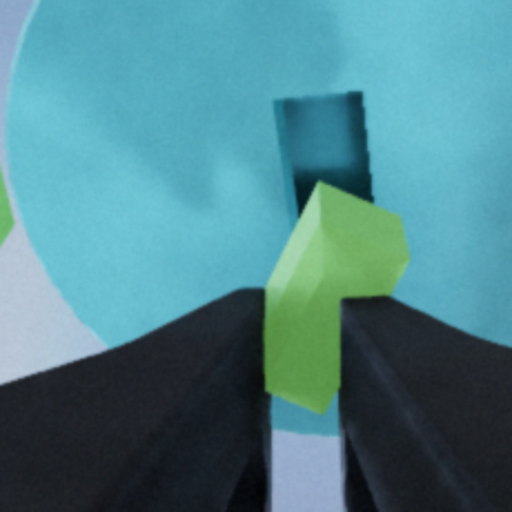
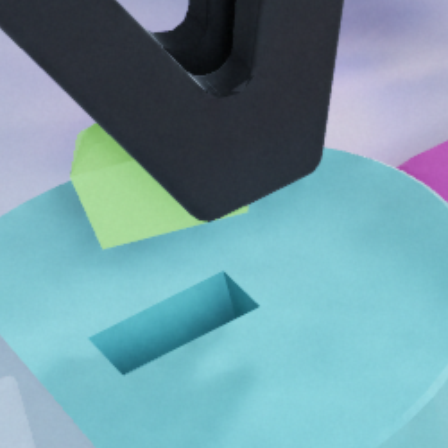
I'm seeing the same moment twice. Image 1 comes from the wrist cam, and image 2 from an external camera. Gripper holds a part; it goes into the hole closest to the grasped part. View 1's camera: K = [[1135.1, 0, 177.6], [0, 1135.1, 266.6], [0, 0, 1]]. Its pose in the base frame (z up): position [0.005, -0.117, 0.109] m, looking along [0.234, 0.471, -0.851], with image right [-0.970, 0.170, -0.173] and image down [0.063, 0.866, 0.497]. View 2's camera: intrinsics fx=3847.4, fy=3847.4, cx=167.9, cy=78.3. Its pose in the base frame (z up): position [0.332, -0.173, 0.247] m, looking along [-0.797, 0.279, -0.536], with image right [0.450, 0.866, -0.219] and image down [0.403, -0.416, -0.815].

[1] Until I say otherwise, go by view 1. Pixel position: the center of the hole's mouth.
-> [326, 174]
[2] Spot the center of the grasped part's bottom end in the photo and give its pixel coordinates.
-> [320, 274]
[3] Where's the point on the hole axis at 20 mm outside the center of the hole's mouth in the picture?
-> [311, 277]
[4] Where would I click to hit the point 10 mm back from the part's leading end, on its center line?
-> [321, 324]
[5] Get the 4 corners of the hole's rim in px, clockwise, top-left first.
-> [272, 99], [362, 91], [377, 246], [293, 251]
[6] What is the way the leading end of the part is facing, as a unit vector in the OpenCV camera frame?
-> [0.10, -0.40, 0.91]
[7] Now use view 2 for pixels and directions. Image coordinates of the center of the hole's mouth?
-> [173, 322]
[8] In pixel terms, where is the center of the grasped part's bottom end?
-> [177, 209]
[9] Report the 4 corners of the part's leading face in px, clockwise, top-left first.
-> [109, 206], [252, 168], [247, 212], [102, 249]
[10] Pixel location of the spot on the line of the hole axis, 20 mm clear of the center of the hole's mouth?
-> [131, 171]
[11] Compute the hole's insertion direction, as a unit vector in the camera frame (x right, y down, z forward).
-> [0.22, 0.82, 0.54]
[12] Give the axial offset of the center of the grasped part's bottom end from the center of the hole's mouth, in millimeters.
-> 13.2 mm
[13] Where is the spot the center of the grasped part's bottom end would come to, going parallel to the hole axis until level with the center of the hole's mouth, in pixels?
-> [204, 307]
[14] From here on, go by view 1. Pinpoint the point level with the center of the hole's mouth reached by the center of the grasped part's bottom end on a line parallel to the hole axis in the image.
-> [328, 208]
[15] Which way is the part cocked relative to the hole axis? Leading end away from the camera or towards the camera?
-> away
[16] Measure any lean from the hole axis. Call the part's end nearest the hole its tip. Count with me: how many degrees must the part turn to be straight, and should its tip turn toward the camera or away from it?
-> 6.8 degrees, toward the camera.
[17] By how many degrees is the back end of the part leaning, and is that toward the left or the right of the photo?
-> 3.8°, toward the right.
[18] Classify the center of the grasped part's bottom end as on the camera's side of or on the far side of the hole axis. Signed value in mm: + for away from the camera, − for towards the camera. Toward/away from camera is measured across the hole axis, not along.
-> 3.7
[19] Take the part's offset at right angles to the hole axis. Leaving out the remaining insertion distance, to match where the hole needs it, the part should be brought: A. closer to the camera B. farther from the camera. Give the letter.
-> A
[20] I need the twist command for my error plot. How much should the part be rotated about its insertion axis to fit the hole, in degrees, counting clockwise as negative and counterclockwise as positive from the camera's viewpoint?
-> 31.5°
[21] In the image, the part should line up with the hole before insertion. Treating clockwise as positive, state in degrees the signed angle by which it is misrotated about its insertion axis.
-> +31.5°
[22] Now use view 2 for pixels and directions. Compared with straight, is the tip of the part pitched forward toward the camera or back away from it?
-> The tip is pitched forward toward the camera.
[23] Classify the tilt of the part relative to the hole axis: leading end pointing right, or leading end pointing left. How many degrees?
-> right, 7.1 degrees
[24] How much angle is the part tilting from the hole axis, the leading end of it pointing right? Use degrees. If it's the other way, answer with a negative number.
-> 7.1
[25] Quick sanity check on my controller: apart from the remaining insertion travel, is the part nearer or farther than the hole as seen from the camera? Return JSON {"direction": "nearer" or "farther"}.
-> {"direction": "farther"}
